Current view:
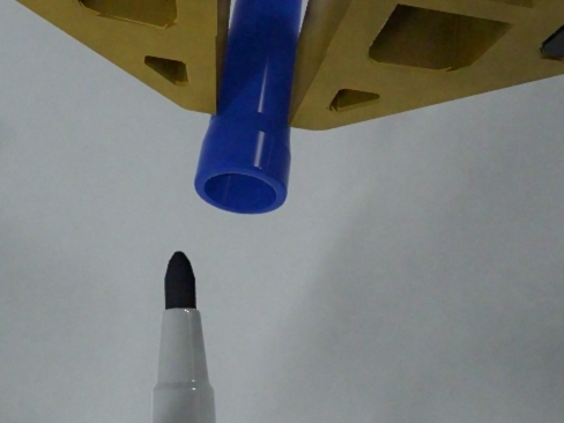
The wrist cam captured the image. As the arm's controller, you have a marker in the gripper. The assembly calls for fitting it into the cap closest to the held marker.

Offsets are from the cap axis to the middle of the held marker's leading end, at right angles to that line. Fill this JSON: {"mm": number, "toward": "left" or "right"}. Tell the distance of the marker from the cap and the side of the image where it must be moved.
{"mm": 7.5, "toward": "right"}
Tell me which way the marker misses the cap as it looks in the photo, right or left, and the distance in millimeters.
Left, 7.5 millimeters
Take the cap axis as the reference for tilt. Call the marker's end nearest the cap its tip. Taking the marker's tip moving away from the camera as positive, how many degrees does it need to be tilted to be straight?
7°
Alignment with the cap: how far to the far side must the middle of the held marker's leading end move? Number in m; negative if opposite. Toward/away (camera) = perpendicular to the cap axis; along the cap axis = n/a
+0.0002
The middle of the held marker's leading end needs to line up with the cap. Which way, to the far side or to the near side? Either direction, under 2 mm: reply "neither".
neither
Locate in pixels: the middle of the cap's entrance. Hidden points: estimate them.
[239, 193]
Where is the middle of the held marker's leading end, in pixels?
[179, 251]
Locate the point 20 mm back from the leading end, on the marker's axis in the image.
[183, 389]
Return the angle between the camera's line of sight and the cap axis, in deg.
63°
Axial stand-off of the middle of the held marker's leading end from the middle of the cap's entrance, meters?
0.0104 m
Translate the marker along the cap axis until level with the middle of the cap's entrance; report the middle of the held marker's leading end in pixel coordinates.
[189, 183]
